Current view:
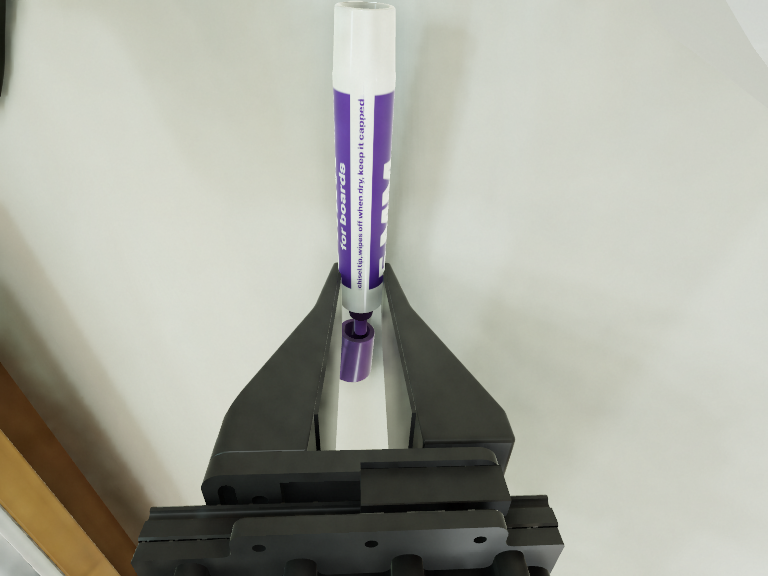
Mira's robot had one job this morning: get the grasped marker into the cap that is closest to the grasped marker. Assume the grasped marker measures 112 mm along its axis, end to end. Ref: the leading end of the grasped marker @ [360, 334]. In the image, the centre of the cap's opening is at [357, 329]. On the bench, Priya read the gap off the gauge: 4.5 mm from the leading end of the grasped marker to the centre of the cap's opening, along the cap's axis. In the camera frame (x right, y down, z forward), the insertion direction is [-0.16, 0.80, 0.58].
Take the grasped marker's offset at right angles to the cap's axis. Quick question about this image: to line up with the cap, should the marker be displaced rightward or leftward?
It should be displaced leftward.
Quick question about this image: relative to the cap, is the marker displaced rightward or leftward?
It's displaced rightward.
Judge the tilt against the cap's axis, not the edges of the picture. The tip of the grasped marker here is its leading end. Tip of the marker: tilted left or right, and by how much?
Right by 6°
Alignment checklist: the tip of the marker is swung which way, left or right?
right
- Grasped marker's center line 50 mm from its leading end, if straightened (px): [379, 225]
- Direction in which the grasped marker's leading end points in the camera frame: [-0.04, 0.77, 0.64]
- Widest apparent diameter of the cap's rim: 26 px
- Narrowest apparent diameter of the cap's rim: 17 px
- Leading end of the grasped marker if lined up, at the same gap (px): [358, 322]
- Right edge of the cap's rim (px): [370, 332]
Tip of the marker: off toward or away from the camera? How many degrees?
Away, 4°
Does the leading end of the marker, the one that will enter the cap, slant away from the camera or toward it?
away
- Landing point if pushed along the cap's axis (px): [359, 342]
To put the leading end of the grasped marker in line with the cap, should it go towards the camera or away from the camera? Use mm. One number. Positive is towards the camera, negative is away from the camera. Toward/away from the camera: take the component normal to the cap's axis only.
-7.2
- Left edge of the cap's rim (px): [343, 327]
